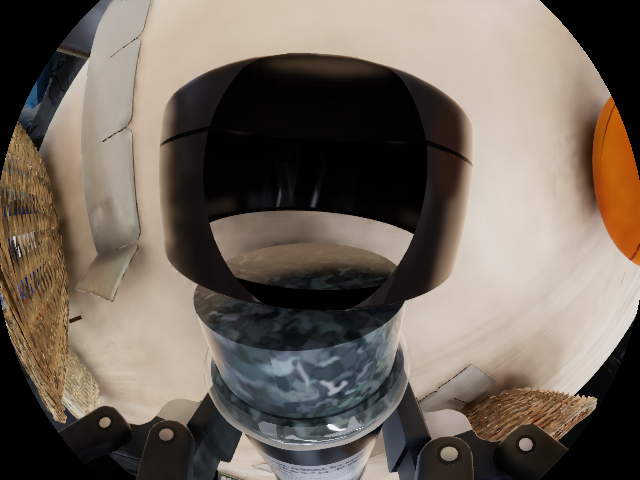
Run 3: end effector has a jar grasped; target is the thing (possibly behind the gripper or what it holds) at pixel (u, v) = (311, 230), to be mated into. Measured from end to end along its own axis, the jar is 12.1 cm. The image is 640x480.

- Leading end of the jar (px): x=299, y=275
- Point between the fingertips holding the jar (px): x=316, y=372
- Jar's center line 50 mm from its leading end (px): x=312, y=409
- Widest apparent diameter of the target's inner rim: 243 px
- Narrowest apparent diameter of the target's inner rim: 76 px
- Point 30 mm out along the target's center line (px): x=305, y=352
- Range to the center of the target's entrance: 4.1 cm
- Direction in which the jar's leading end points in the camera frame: [-0.03, -0.96, -0.29]
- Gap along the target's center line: 9 mm
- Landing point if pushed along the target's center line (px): x=300, y=230
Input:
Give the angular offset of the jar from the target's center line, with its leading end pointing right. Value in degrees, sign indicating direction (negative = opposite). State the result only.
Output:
-6
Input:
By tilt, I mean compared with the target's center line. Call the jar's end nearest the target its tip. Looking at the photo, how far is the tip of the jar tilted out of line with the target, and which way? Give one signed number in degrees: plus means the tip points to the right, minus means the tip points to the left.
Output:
-6°
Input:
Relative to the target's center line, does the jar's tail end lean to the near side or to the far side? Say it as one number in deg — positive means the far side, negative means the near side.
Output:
0
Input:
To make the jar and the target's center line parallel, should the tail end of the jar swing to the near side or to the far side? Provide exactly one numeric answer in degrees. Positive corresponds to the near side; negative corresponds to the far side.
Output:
0
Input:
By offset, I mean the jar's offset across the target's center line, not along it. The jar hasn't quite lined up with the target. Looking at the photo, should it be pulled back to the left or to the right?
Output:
It should be pulled back to the right.
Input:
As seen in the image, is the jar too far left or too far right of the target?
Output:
Too far left
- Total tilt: 6°
